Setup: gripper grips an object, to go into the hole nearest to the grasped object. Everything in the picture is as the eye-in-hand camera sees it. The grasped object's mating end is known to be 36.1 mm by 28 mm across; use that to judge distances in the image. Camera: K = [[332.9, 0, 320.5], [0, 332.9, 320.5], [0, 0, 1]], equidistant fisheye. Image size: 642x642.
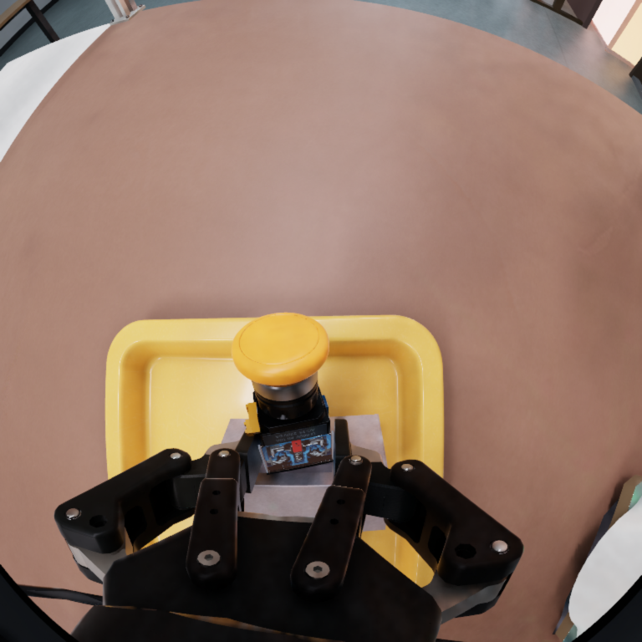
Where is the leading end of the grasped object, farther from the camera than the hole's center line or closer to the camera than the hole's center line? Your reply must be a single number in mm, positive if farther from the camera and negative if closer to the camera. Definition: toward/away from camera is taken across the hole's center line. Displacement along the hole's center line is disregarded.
0.3

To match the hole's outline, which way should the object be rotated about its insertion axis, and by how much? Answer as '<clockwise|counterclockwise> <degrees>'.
clockwise 14

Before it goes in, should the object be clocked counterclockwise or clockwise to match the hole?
clockwise

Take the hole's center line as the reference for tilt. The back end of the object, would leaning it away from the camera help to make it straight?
Yes

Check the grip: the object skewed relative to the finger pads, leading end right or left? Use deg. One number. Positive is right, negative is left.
2

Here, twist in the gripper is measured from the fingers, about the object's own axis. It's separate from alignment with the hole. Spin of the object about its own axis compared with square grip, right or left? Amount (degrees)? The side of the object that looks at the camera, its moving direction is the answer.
Right, 15°

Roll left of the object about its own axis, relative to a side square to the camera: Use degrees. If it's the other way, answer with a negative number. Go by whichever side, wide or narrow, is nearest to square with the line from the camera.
-3
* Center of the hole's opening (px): (296, 452)
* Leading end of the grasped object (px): (296, 447)
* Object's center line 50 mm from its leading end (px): (286, 385)
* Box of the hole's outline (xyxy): [258, 433, 332, 472]
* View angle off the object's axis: 33°
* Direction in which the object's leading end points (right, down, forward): [0.04, 0.82, 0.58]
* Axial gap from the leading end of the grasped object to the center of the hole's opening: 3.6 mm
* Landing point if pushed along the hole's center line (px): (296, 452)
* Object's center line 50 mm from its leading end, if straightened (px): (283, 370)
